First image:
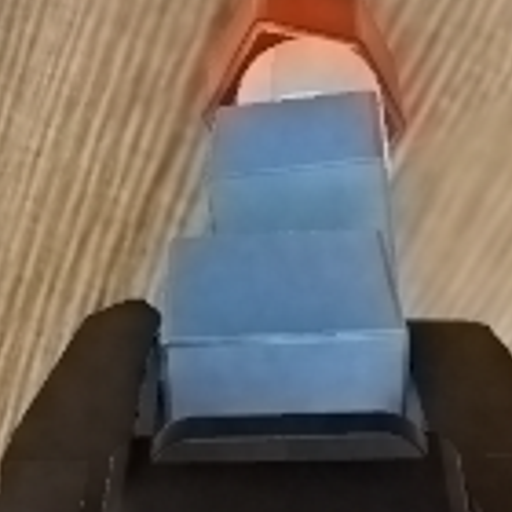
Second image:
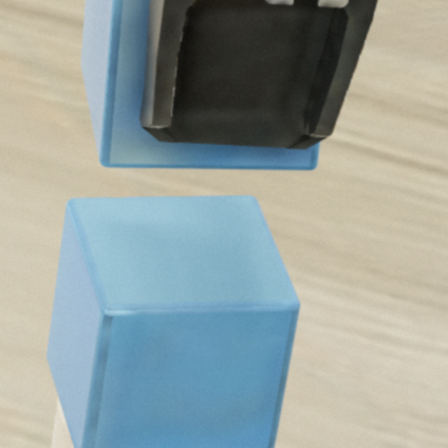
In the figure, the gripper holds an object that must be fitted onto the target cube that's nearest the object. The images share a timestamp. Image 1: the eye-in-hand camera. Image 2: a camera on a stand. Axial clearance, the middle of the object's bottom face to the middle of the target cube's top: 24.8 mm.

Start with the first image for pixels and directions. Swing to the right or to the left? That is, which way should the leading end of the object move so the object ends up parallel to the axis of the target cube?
right
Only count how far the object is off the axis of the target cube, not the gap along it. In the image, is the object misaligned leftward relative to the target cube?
Yes
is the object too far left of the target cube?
yes
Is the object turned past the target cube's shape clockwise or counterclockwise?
clockwise
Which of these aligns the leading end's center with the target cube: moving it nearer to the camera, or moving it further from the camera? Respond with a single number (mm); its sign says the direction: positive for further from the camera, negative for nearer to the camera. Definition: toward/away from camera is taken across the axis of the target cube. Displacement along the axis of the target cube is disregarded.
1.5
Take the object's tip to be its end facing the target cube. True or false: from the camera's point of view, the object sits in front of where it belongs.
True
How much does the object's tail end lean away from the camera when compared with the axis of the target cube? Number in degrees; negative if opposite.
-2
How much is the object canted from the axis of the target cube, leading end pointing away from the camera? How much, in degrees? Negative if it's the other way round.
2
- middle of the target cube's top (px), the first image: (305, 250)
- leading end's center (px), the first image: (279, 325)
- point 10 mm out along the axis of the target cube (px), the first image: (305, 282)
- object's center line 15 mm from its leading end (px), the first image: (283, 381)
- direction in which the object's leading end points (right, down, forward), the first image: [-0.05, -0.48, 0.87]
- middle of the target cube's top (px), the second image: (182, 248)
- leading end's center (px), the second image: (196, 117)
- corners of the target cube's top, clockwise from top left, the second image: (64, 194), (257, 190), (304, 304), (102, 310)
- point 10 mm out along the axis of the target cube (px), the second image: (191, 191)
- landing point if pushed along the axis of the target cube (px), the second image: (174, 262)
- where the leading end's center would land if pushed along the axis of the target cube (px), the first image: (282, 242)
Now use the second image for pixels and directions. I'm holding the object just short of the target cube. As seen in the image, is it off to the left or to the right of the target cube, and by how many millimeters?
To the left, 0.9 mm
